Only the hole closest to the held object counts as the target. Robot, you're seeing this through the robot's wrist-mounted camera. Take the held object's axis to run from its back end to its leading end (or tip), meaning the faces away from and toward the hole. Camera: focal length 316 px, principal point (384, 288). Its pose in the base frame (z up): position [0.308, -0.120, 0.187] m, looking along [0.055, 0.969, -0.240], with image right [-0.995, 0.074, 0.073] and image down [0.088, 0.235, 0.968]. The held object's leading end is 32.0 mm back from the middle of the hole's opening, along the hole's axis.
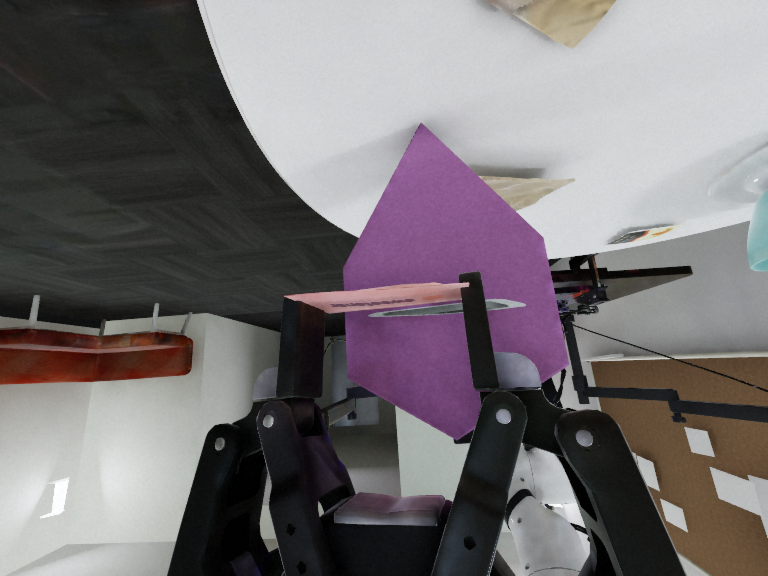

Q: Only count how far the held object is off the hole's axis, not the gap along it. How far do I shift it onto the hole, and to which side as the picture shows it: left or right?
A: 18.2 mm to the right
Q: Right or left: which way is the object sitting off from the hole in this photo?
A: left
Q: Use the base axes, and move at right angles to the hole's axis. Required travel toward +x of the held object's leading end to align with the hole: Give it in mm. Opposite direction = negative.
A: -18.0
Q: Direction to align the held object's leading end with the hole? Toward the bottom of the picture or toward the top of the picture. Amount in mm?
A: Up, 2.7 mm
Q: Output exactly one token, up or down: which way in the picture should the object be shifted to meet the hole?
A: up
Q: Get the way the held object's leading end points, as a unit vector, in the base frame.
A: [-0.19, 0.98, 0.02]
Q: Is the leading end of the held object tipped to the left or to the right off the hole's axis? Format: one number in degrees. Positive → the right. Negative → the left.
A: 0.4
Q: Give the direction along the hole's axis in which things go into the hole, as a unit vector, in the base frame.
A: [-0.19, 0.98, 0.00]
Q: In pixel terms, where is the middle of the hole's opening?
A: (442, 310)
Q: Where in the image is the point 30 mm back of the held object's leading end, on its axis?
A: (373, 291)
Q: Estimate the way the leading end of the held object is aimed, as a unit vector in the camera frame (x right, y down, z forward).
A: [0.27, 0.23, 0.94]
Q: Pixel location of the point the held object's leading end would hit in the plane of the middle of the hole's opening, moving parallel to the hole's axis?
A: (407, 316)
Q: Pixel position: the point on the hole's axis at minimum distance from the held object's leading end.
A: (435, 298)
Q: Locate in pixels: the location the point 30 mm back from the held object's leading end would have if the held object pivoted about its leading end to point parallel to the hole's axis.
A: (373, 293)
